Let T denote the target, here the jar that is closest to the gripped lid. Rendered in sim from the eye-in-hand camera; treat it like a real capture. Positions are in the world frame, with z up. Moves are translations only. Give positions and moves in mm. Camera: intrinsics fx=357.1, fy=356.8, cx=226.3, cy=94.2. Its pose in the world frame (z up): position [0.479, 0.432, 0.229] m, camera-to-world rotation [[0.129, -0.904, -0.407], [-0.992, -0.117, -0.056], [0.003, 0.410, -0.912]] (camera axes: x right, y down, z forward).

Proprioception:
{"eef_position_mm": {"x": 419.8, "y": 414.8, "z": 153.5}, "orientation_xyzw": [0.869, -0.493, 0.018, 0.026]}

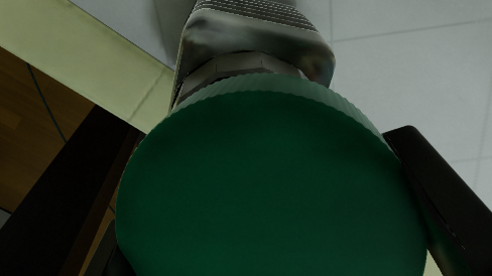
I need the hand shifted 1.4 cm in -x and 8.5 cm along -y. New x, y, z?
{"x": 405.8, "y": 329.8, "z": 153.5}

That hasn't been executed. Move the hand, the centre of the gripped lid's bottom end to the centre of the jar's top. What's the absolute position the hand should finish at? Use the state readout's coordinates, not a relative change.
{"x": 413.3, "y": 416.5, "z": 118.5}
